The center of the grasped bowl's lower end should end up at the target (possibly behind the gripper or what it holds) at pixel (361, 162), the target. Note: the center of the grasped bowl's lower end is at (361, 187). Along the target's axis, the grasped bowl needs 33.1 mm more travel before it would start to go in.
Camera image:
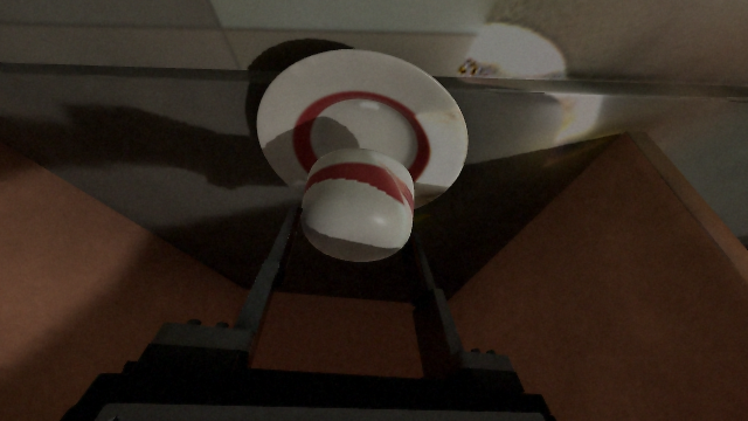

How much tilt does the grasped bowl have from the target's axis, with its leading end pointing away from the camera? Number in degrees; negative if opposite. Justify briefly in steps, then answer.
If it were straight, the grasped bowl would be seen about 51° from end-on
It's seen about 51° from end-on
Its rear end leans 51 - 51 = 0°
=> 0
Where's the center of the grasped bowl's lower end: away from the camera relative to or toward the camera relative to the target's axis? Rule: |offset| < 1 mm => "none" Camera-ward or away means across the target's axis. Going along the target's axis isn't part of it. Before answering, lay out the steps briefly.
Leading end at (361, 187), target at (361, 162)
Gap along the axis ≈ 33.1 mm
Pushed straight in, it lands at (365, 156)
Its miss has a component of 6.4 px toward the camera
Scale that way ≈ 0.87 px/mm
Offset = 6.4 / 0.87 = 7.4 mm
=> Toward
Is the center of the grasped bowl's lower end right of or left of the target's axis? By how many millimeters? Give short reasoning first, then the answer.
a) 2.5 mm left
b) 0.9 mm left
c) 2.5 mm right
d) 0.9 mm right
Leading end at (361, 187), target at (361, 162)
Gap along the axis ≈ 33.1 mm
Pushed straight in, it lands at (365, 156)
Its miss has a component of 3.0 px right
Scale that way ≈ 1.19 px/mm
Offset = 3.0 / 1.19 = 2.5 mm
=> c
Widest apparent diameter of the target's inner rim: 195 px
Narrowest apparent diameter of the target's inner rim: 146 px
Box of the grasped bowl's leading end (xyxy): [309, 147, 412, 215]
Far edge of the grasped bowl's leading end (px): (356, 214)
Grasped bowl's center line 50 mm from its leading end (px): (354, 248)
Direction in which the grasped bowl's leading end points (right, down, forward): [0.06, -0.83, 0.56]
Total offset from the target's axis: 7.8 mm
